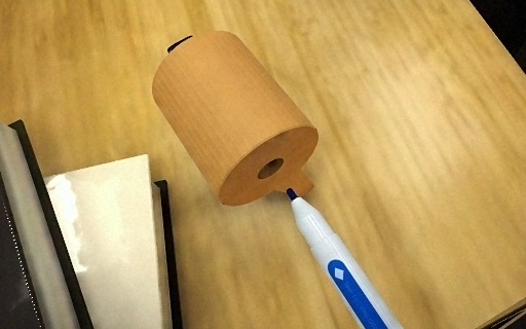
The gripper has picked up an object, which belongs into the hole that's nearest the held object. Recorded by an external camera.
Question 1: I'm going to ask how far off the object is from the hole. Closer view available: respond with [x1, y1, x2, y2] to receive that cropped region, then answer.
[220, 80, 410, 270]
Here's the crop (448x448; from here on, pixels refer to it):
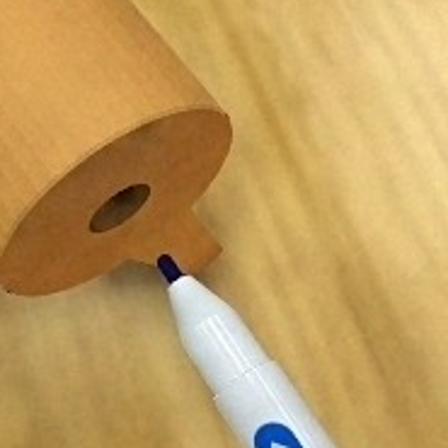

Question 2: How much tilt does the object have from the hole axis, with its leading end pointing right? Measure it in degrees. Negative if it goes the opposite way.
3

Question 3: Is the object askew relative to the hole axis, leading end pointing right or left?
right

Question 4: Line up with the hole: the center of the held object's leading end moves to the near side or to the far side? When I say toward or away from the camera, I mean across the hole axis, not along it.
far side

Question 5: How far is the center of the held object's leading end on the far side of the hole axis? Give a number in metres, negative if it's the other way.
-0.0041

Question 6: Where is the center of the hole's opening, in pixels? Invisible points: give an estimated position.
(119, 208)

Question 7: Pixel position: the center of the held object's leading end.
(161, 256)

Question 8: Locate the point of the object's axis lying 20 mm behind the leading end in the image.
(236, 369)

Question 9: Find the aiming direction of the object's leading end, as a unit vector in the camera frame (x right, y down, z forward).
[-0.49, -0.75, 0.44]

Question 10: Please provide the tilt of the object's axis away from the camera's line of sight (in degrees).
69

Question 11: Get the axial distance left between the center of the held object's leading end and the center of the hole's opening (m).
0.0117

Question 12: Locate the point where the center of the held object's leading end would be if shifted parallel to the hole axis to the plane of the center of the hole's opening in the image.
(117, 198)

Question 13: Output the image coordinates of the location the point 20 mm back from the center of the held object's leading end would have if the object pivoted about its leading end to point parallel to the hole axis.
(243, 366)
